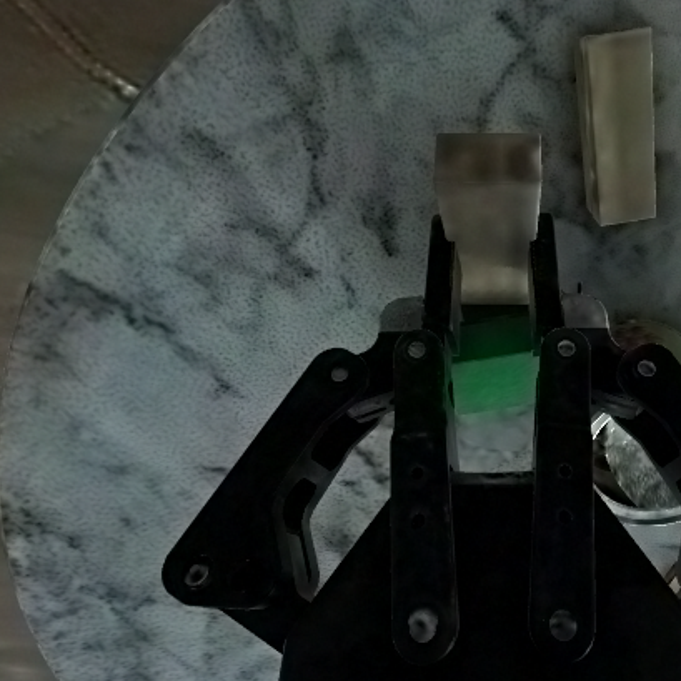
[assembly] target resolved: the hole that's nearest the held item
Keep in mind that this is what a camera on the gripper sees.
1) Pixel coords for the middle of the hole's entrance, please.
(491, 296)

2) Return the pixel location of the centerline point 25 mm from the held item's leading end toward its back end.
(493, 255)

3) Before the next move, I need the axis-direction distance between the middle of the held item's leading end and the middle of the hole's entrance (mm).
1.9

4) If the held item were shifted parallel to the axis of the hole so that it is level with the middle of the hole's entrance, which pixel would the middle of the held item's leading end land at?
(496, 289)

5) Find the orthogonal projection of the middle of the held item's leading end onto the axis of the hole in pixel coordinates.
(490, 293)

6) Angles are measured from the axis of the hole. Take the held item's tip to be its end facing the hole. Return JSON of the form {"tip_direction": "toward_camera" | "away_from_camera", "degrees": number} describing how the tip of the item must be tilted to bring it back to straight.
{"tip_direction": "toward_camera", "degrees": 8.6}

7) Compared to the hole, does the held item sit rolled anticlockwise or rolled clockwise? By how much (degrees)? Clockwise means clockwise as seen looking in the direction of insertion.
8.3 degrees clockwise

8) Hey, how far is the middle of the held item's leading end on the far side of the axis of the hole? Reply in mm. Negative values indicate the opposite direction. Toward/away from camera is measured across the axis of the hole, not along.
2.6

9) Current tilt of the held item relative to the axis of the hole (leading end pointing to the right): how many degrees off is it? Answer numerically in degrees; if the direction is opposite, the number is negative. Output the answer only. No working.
-2.7

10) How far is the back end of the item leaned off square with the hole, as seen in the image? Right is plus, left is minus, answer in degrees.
2.7°

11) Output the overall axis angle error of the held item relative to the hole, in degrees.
9.0
